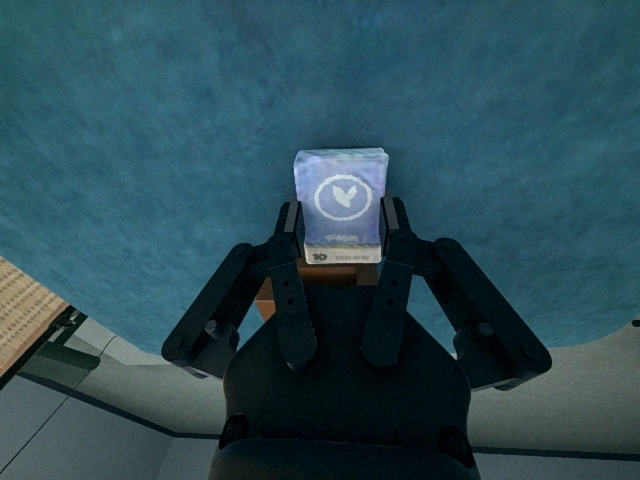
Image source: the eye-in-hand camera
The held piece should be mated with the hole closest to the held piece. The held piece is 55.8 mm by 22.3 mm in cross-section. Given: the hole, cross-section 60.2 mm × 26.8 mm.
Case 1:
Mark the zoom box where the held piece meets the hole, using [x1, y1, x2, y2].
[220, 160, 430, 370]
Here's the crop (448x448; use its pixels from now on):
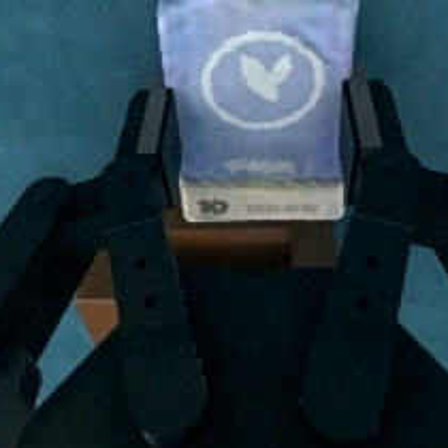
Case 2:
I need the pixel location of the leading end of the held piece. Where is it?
(260, 204)
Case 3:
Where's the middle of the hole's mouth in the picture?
(216, 254)
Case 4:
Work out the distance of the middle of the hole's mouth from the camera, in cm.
20.7 cm
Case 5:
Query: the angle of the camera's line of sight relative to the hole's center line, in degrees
40°
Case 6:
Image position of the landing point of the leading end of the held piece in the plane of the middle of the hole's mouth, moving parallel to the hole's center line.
(263, 257)
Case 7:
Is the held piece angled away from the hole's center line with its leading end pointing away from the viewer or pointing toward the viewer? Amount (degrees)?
Toward, 7°
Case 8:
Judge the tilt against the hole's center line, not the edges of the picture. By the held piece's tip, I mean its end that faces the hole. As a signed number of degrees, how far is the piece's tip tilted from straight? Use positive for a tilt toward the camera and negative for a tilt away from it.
+7°
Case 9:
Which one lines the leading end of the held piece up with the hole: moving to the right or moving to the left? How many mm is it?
Left, 18 mm
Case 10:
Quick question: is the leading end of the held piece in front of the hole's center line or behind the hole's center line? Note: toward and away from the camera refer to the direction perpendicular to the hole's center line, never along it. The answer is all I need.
In front
